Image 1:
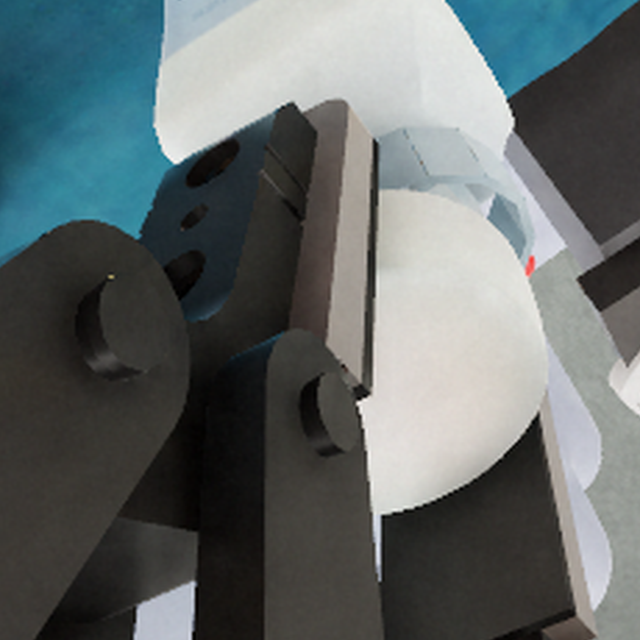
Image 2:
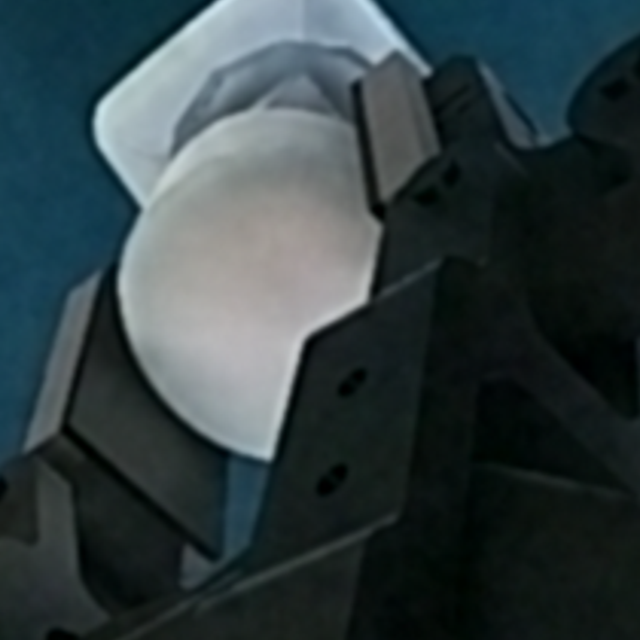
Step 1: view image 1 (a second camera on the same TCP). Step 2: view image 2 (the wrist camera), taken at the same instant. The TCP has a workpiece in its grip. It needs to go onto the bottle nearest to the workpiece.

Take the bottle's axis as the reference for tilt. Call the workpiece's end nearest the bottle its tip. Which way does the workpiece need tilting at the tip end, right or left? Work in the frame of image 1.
Left
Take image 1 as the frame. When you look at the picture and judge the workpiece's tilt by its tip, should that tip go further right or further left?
The tip should go further left.
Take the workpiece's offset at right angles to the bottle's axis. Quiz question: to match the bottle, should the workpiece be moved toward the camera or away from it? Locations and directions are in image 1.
Away from it
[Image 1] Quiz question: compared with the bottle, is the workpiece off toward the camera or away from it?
Toward it
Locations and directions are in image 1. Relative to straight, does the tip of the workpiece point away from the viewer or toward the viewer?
away
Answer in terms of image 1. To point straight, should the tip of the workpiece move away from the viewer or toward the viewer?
toward
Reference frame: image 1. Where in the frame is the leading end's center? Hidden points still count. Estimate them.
(377, 307)
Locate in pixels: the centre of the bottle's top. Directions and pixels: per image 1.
(427, 268)
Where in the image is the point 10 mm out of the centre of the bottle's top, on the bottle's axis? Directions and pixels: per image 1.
(454, 326)
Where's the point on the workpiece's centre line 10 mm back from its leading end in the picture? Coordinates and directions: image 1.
(386, 369)
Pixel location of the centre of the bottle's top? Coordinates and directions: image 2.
(302, 176)
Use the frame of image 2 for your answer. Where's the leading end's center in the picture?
(294, 260)
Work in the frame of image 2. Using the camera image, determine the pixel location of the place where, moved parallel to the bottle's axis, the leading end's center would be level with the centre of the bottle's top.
(295, 251)
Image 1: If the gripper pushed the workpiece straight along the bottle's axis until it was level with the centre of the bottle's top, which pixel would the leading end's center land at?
(364, 272)
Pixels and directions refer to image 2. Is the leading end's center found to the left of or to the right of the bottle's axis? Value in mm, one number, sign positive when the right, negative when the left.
-1
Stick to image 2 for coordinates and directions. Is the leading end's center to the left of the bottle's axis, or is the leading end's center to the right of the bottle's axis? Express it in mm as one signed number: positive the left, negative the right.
1
